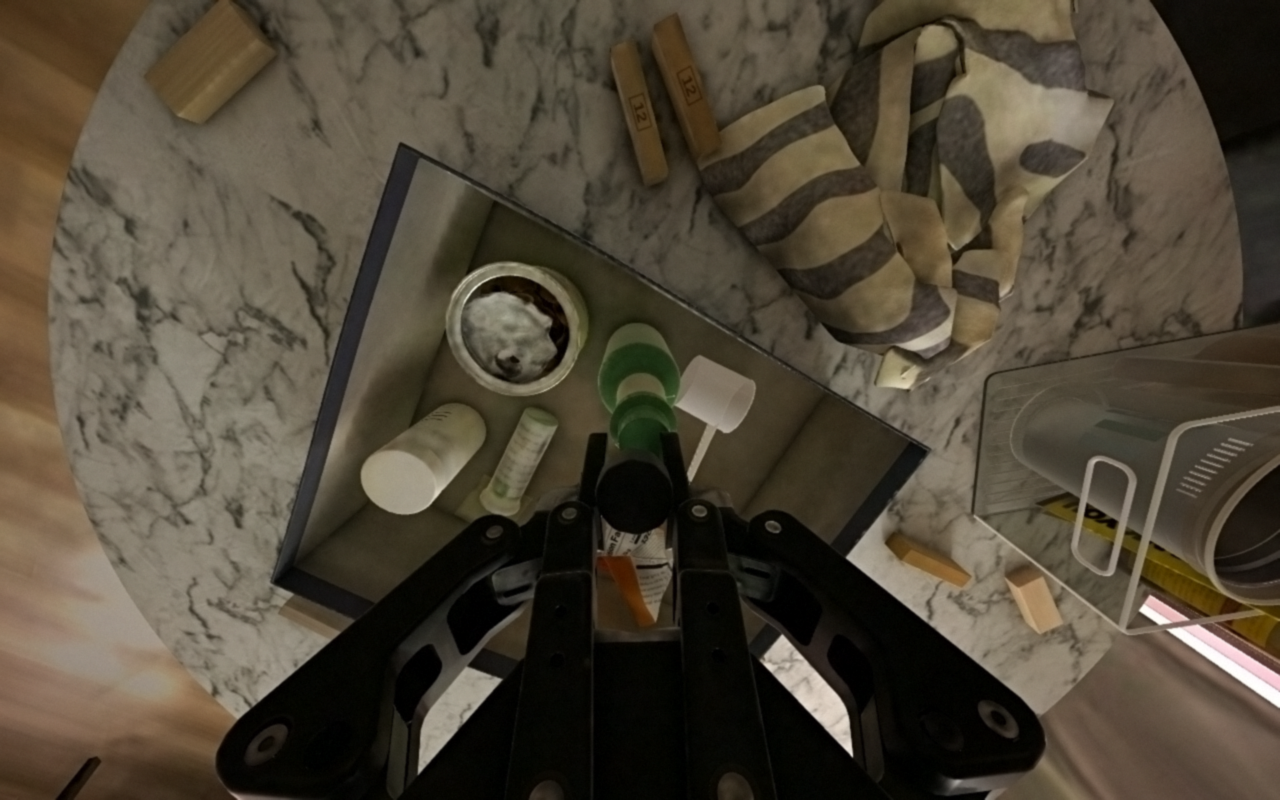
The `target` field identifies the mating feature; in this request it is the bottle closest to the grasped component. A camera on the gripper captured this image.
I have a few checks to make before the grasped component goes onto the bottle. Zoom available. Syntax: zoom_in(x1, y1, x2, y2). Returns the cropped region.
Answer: zoom_in(580, 380, 720, 520)
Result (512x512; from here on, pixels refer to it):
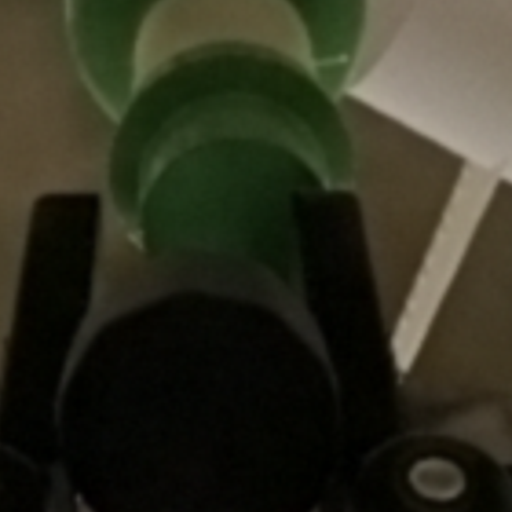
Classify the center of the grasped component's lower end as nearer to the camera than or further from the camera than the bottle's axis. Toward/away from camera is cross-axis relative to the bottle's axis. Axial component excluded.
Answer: Further
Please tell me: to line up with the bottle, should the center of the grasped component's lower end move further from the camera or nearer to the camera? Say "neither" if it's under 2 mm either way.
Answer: Nearer
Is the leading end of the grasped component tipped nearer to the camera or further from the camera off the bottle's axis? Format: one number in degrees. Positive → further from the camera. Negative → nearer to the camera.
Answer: 10.5
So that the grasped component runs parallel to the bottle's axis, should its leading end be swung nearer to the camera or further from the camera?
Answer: Nearer
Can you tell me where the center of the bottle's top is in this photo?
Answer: (237, 229)
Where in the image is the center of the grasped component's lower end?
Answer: (198, 371)
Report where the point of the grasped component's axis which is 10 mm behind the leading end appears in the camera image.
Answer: (197, 413)
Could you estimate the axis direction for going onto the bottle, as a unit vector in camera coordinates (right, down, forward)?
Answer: [-0.02, -0.31, 0.95]
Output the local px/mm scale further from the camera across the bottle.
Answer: 8.9
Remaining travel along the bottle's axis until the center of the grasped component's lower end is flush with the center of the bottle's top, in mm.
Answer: 23.4 mm
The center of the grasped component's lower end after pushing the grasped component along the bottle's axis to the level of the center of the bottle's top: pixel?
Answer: (196, 256)
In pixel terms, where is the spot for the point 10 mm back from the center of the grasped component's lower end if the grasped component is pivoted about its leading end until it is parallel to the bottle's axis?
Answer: (199, 434)
